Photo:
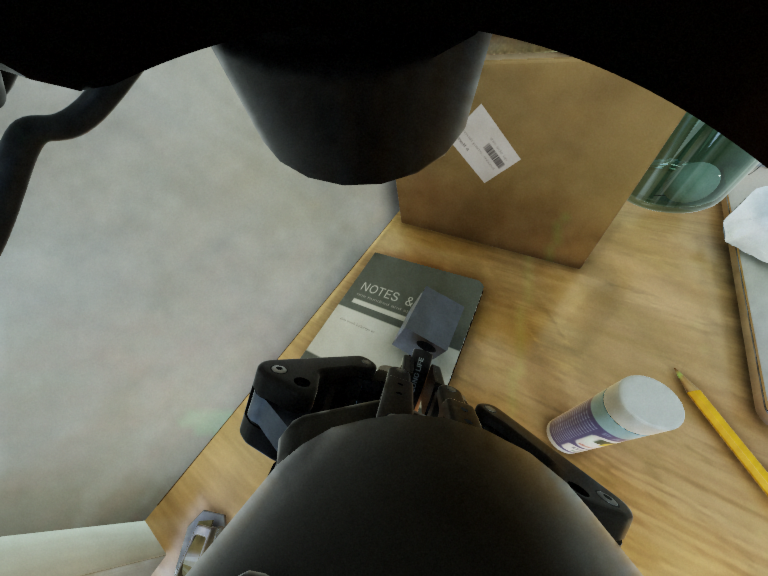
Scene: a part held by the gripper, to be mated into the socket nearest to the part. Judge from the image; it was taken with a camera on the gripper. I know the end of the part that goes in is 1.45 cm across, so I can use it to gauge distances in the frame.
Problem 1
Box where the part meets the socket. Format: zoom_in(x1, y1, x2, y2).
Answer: zoom_in(390, 310, 490, 410)
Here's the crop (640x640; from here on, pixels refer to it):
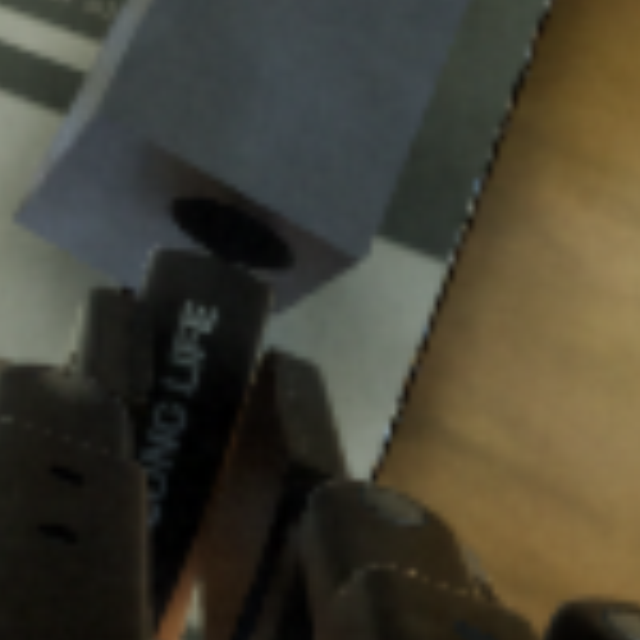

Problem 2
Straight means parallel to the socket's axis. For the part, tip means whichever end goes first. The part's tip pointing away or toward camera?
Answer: toward

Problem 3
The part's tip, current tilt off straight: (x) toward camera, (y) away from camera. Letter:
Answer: x

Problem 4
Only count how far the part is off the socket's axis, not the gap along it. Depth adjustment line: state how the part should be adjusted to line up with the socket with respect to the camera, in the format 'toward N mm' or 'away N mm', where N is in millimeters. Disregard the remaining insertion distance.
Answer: away 6.2 mm

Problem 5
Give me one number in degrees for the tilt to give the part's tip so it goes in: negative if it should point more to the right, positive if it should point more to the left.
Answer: -8°

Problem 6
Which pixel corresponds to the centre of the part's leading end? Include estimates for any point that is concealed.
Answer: [213, 268]

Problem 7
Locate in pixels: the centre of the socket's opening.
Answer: [231, 234]

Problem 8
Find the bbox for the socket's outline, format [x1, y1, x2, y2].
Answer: [169, 196, 294, 272]

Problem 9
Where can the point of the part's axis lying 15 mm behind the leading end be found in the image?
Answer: [176, 404]

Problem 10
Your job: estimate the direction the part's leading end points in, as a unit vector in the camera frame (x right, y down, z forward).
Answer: [0.32, -0.88, 0.36]

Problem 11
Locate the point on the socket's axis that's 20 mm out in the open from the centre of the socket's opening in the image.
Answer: [161, 391]

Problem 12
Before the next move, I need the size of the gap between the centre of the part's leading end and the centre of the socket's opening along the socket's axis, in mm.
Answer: 7.0

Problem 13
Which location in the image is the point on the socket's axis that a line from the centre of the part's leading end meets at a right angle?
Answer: [207, 287]
